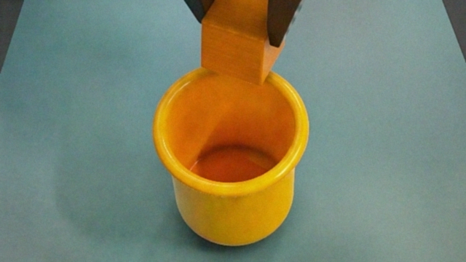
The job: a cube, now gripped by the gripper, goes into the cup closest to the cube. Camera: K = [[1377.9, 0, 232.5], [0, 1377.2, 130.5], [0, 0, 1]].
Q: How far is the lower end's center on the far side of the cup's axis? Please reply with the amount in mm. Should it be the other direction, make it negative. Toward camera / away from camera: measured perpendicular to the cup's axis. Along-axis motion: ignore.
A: 26.9

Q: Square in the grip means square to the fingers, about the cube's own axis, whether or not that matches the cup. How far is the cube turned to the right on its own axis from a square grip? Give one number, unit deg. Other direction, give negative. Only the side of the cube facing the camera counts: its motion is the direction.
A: 0

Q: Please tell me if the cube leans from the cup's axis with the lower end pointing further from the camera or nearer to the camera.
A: Nearer

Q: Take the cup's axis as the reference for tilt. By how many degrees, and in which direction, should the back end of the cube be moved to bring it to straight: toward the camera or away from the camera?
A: 10°, toward the camera

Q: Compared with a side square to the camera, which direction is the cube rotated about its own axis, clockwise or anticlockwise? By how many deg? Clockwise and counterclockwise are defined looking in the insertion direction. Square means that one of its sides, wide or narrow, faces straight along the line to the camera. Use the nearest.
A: 20° clockwise

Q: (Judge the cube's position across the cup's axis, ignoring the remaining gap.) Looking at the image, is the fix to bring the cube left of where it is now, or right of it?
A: The fix is to bring it left.

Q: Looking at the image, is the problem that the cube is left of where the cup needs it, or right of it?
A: It's right of it.

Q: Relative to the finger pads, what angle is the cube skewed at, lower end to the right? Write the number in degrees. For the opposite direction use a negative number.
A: -1

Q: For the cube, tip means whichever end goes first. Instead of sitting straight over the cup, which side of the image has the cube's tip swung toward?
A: Left
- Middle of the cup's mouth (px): (230, 124)
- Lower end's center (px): (242, 56)
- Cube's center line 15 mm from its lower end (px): (244, 28)
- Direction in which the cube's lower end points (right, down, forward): [-0.03, 0.66, 0.75]
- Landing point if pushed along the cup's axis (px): (243, 65)
